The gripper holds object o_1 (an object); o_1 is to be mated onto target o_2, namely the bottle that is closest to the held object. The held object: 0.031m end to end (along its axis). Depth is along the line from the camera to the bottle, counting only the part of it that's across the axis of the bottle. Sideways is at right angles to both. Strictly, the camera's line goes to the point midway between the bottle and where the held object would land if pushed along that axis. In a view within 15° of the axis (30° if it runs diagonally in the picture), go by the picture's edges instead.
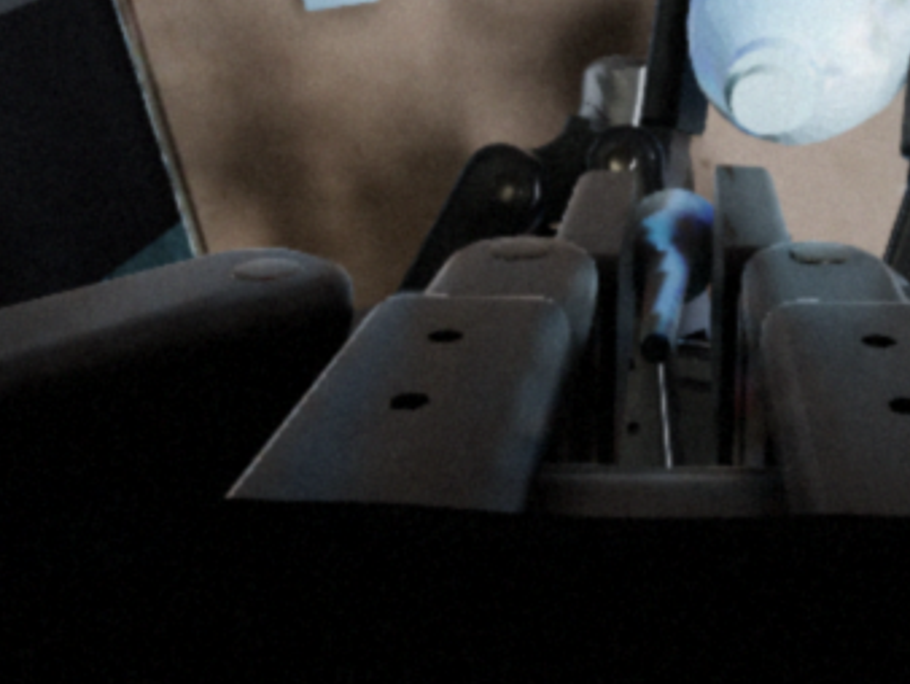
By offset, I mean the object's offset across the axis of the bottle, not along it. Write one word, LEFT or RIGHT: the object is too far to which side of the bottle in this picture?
LEFT
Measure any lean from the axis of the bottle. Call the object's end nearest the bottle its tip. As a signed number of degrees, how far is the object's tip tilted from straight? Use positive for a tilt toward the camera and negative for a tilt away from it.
-17°
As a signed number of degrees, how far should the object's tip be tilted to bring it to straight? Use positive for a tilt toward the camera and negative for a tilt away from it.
+17°
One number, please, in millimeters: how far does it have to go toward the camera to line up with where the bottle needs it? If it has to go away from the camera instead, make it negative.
+9.7 mm
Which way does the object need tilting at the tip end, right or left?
Right
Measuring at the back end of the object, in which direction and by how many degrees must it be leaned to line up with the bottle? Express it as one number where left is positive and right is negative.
+5°
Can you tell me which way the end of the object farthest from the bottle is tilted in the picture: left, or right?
Right
